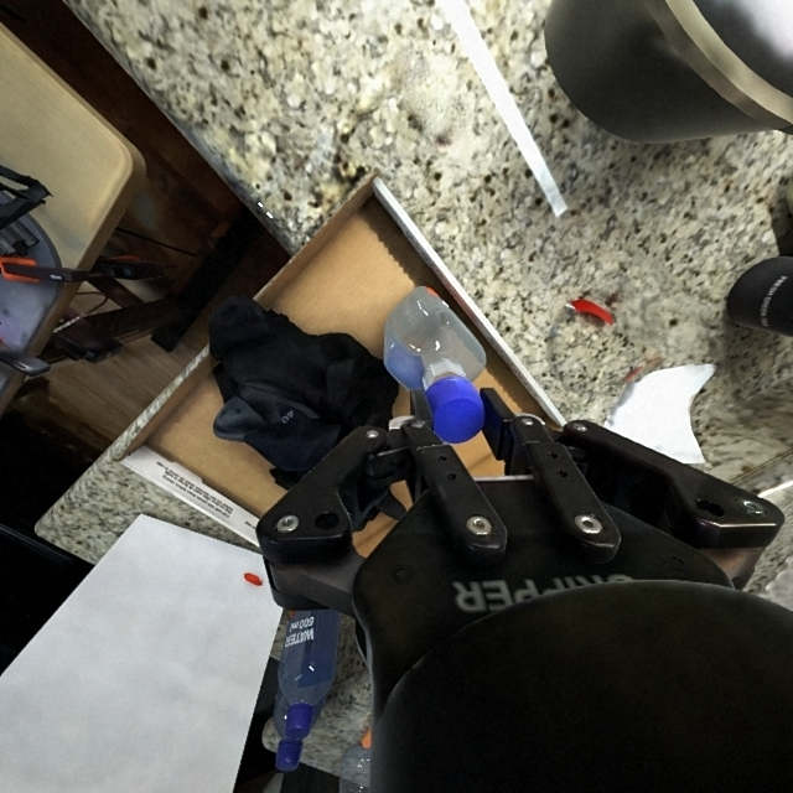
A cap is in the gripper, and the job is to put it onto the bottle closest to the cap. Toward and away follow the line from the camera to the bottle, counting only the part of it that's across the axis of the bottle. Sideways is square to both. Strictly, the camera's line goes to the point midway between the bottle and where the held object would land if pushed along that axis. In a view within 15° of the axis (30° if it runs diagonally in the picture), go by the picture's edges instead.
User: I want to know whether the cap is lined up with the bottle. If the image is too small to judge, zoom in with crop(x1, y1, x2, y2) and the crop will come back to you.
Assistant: crop(370, 330, 500, 460)
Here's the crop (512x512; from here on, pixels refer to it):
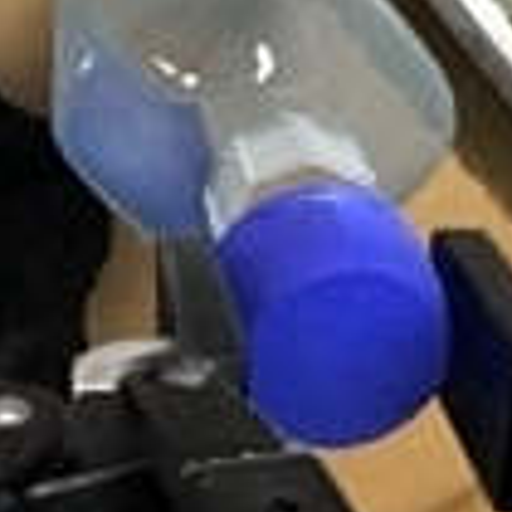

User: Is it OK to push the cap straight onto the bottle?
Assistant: Not yet. Move the cap 1.8 mm right and 2.6 mm toward the camera. Then guide it straight on.
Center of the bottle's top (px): (305, 236)
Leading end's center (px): (312, 288)
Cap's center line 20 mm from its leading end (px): (343, 356)
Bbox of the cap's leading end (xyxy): [199, 182, 425, 386]
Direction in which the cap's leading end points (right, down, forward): [-0.04, -0.40, 0.91]
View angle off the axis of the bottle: 26.3°
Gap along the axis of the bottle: 10.6 mm
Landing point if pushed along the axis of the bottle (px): (299, 256)
